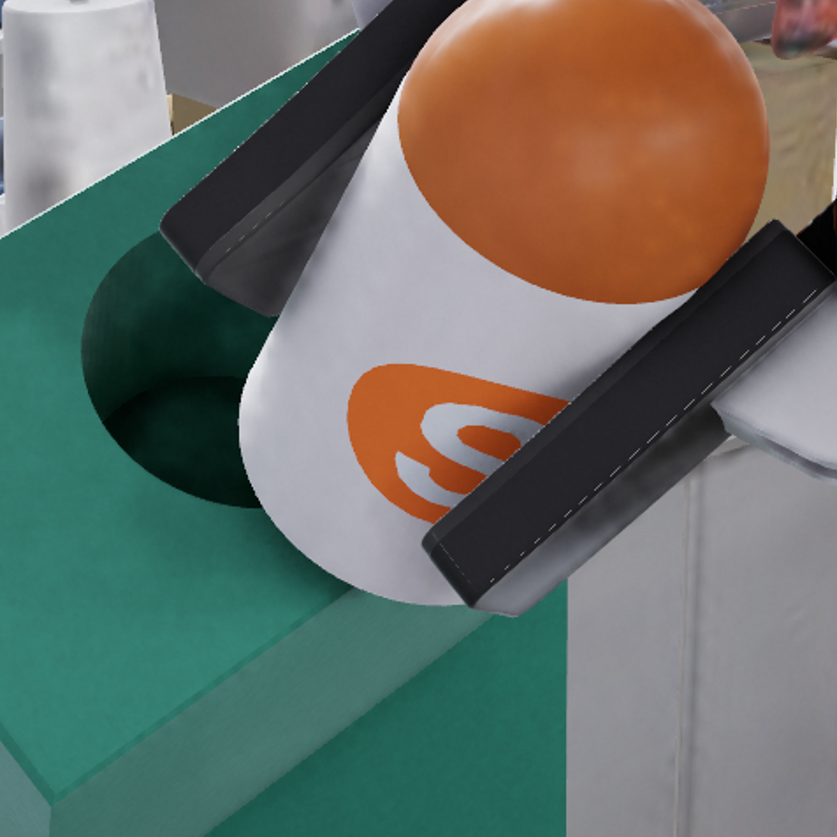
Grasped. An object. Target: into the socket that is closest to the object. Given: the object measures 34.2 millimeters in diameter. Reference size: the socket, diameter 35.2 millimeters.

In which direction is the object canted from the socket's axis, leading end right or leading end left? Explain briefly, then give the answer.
Leading end at [408, 451]
50 mm back along its center line: [599, 112]
If it were straight, that would be at [523, 141]
The difference has a component of 67.2 px right
At about 13.18 px/mm, that's 67.2 / 13.18 = 5.1 mm
Its tail end leans asin(5.1 / 50) = 6° that way, so its leading end points left
So: left

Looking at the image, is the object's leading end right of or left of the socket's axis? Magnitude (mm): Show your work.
Leading end at [408, 451], socket at [253, 353]
Gap along the axis ≈ 4.9 mm
Pushed straight in, it lands at [399, 474]
Its miss has a component of 173.2 px right
Scale that way ≈ 9.95 px/mm
Offset = 173.2 / 9.95 = 17.4 mm
So: right, 17.4 mm

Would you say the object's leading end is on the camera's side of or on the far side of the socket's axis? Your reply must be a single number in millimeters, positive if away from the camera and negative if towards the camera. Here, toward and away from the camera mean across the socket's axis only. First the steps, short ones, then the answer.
Leading end at [408, 451], socket at [253, 353]
Gap along the axis ≈ 4.9 mm
Pushed straight in, it lands at [399, 474]
Its miss has a component of 75.8 px towards the camera
Scale that way ≈ 8.57 px/mm
Offset = 75.8 / 8.57 = 8.8 mm
So: -8.8

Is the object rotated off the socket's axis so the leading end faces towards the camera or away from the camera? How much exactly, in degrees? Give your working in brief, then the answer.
Leading end at [408, 451]
50 mm back along its center line: [599, 112]
If it were straight, that would be at [523, 141]
The difference has a component of 52.7 px away from the camera
At about 10.16 px/mm, that's 52.7 / 10.16 = 5.2 mm
Its tail end leans asin(5.2 / 50) = 6° that way, so its leading end points towards the camera
So: towards, 6 deg

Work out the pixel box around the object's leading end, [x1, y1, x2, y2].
[236, 307, 575, 609]

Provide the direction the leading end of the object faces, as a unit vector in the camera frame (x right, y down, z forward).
[-0.22, 0.56, 0.80]

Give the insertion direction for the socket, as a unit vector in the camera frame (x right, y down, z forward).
[-0.09, 0.51, 0.86]

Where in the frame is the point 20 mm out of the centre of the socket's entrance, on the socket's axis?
[277, 244]

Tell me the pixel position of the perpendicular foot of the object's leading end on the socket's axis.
[259, 328]
